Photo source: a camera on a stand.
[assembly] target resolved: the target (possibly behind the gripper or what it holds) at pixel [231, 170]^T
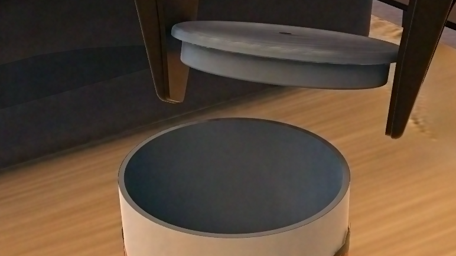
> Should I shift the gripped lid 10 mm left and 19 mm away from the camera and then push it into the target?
Not yet. That move goes the wrong way. Swing the gripped lid's back end 8° left and 16° toward the camera, pivoting on its lower end. Move the gripped lid 10 mm left and 19 mm toward the camera. Then slide it straight in.
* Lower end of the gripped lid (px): (280, 69)
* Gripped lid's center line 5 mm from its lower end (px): (284, 45)
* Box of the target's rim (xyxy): [123, 120, 343, 234]
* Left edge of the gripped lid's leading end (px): (180, 59)
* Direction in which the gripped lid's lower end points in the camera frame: [-0.08, 0.97, 0.23]

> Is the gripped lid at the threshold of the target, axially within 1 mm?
No
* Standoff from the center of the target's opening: 13 mm
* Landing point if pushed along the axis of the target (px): (280, 124)
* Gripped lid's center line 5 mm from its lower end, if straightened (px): (281, 47)
